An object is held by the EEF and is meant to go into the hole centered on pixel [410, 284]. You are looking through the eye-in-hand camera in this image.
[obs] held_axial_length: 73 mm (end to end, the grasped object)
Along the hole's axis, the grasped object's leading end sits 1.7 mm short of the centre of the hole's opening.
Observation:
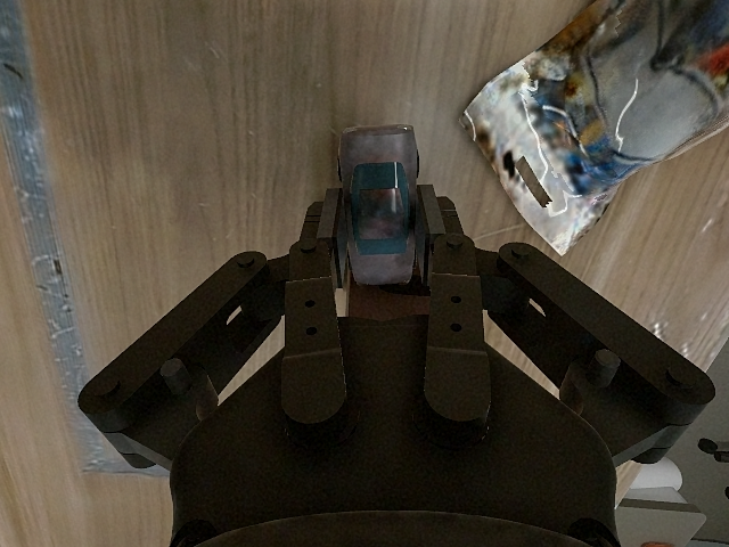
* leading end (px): (383, 283)
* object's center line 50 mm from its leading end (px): (379, 184)
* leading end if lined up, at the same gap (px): (411, 282)
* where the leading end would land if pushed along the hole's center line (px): (382, 285)
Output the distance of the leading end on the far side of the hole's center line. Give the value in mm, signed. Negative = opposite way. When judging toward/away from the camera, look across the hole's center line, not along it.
-4.8
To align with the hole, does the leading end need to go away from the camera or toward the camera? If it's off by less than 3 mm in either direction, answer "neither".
away
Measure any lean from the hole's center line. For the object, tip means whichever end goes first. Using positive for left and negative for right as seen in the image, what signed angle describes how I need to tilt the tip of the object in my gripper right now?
9°
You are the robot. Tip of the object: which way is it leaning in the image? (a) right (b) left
a
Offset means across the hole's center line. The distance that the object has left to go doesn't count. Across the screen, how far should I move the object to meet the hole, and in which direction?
12.7 mm to the right
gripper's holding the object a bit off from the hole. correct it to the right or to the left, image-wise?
to the right
